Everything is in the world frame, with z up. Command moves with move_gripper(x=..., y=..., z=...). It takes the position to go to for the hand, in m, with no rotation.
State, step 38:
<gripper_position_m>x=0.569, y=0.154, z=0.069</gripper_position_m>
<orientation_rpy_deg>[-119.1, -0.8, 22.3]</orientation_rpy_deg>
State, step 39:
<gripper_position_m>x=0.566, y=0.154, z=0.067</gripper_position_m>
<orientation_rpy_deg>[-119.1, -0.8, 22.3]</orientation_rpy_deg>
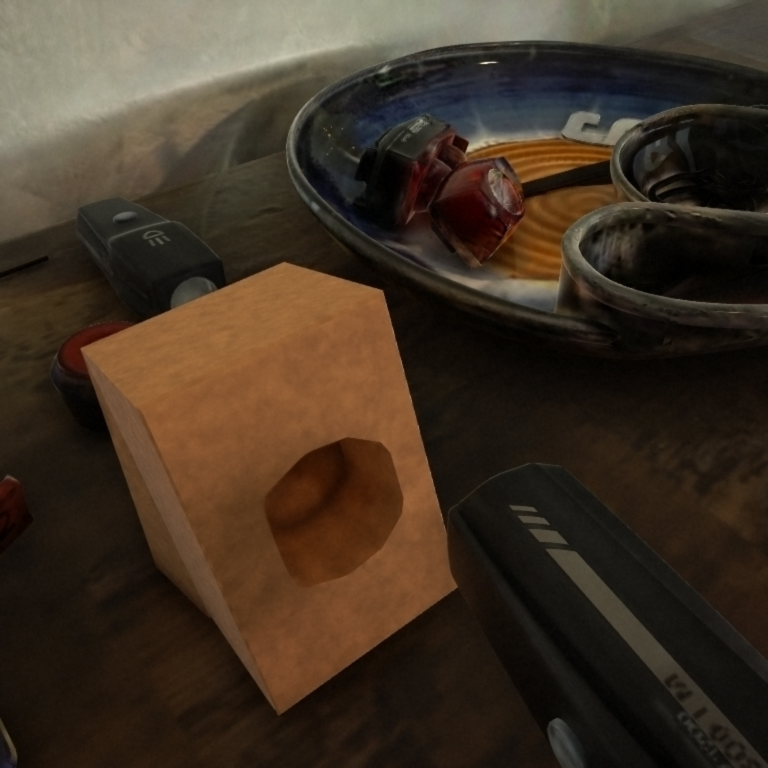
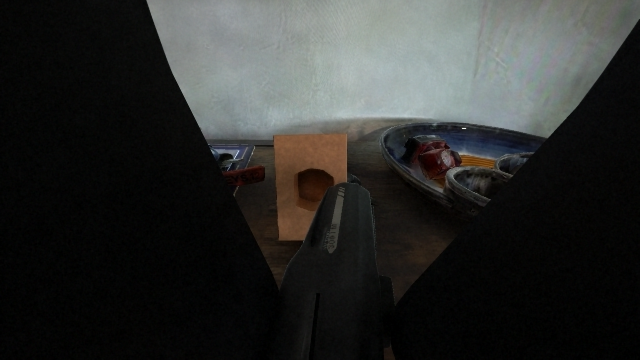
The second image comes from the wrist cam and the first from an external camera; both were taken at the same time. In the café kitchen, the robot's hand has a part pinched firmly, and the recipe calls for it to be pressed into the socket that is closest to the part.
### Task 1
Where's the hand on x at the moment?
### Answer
0.566 m
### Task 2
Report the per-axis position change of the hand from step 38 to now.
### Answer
x=-0.003, y=0.000, z=-0.002
